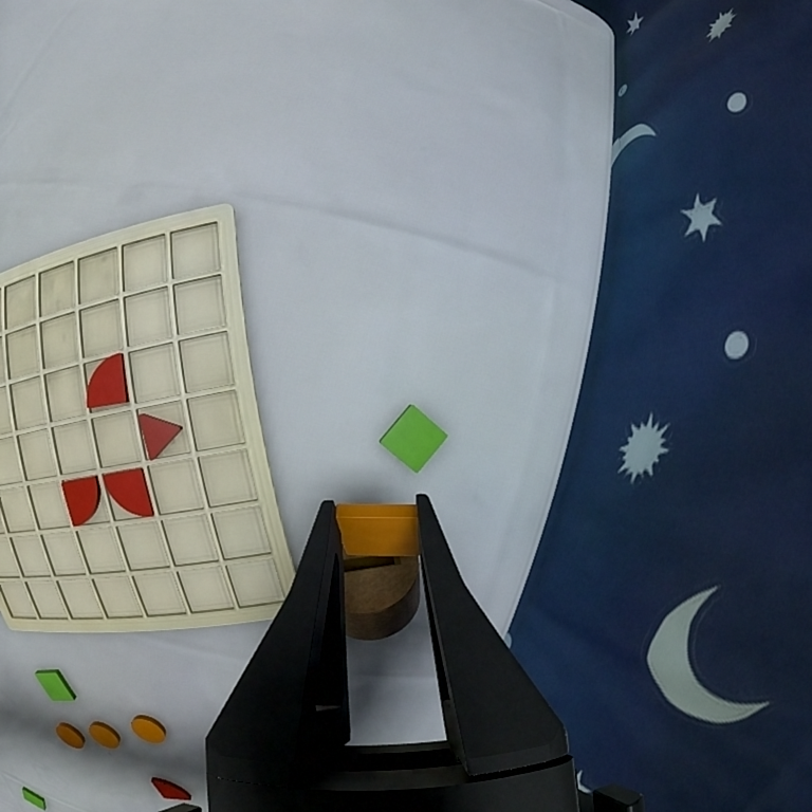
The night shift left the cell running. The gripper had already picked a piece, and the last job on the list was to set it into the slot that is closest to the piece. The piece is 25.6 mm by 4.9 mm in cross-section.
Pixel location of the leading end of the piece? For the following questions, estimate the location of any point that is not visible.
x=383, y=549
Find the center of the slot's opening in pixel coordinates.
x=362, y=563
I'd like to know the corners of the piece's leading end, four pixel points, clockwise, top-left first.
x=348, y=542, x=420, y=543, x=420, y=556, x=346, y=555
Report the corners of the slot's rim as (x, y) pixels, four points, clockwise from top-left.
x=330, y=562, x=392, y=552, x=394, y=564, x=331, y=573
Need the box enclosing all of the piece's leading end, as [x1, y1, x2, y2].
[346, 542, 420, 556]
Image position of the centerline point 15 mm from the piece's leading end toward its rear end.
x=379, y=528
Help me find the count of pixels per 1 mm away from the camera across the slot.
2.0
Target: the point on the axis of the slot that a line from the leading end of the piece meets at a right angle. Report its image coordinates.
x=353, y=526
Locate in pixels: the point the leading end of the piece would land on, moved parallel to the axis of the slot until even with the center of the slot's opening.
x=389, y=585
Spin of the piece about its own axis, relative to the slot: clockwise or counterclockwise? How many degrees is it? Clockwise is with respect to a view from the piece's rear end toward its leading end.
12 degrees clockwise
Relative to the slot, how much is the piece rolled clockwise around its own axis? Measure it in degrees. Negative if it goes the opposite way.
+12
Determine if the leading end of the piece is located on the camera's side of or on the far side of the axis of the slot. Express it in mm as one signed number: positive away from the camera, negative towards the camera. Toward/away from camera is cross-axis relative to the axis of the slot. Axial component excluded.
-12.6
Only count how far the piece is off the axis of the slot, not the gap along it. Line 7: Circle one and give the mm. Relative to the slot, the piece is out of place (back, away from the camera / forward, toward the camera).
Forward, toward the camera, 12.6 mm
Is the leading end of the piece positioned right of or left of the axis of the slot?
Right
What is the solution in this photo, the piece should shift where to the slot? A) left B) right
A
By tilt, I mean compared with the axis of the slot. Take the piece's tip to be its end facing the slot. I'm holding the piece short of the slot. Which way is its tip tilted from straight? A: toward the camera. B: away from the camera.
B
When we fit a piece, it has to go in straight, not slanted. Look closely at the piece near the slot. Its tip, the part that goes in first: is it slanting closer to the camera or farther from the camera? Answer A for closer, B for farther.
B
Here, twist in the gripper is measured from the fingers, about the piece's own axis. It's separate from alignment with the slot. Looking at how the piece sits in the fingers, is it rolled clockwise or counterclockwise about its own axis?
Clockwise
